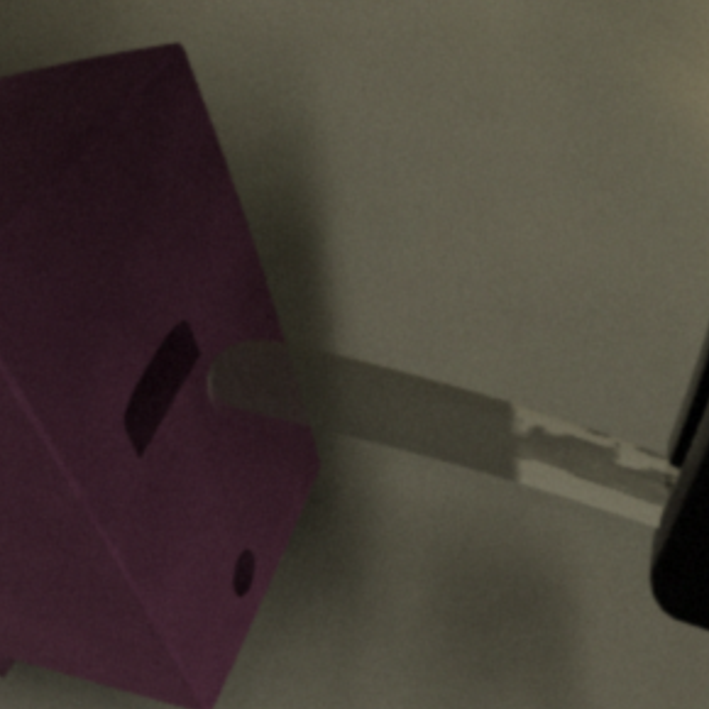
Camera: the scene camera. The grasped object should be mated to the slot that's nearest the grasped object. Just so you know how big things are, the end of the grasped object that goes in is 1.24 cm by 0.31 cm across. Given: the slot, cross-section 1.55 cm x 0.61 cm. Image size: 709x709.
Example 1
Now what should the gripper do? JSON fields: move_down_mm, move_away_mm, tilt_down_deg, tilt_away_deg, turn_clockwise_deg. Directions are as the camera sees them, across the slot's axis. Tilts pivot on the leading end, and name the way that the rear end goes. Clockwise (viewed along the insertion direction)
{"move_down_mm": 1.9, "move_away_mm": -6.2, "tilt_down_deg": -10, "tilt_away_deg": -8, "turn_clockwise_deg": -9}
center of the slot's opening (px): (162, 381)
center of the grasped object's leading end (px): (213, 366)
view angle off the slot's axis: 59 degrees
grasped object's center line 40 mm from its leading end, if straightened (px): (612, 411)
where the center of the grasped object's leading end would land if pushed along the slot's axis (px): (193, 365)
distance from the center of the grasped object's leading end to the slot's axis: 7 mm
